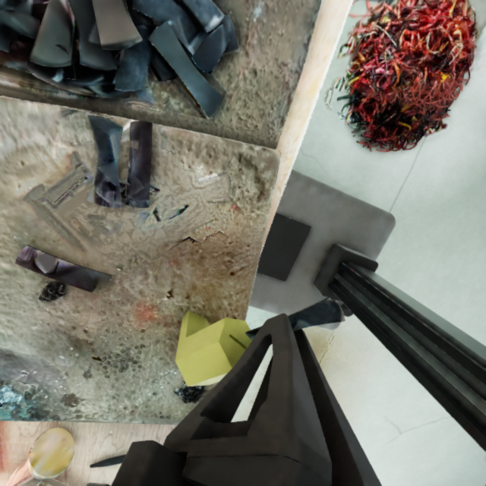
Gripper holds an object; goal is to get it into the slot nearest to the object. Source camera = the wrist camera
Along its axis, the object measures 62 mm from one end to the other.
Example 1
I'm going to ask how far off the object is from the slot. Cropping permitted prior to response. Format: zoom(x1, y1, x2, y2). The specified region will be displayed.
zoom(190, 260, 350, 420)
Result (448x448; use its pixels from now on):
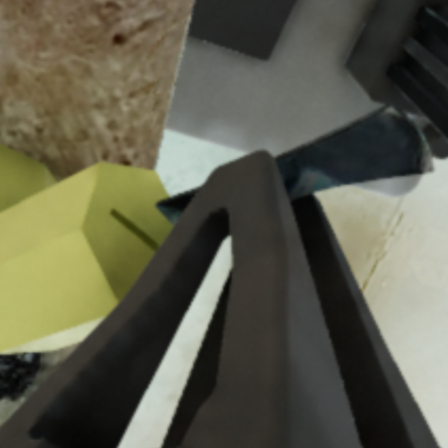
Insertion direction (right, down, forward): [-0.71, 0.49, 0.51]
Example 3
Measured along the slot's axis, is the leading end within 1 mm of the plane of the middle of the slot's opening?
No
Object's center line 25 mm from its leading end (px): (264, 194)
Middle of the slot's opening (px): (140, 233)
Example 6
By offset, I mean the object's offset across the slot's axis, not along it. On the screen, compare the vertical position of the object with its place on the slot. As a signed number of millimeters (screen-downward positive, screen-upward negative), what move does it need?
-1.8 mm
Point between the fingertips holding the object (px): (266, 180)
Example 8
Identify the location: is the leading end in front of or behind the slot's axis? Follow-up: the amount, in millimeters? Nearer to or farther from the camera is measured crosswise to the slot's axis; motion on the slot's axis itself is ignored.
Behind, 7.2 mm
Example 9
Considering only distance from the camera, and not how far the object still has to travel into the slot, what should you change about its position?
Move it closer to the camera
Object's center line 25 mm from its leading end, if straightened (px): (264, 192)
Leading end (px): (178, 227)
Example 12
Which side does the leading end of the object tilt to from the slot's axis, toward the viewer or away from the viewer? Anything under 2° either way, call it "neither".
neither
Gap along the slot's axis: 5.2 mm
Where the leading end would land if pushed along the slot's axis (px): (162, 234)
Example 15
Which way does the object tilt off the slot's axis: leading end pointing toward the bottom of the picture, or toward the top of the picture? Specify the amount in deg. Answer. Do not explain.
0°
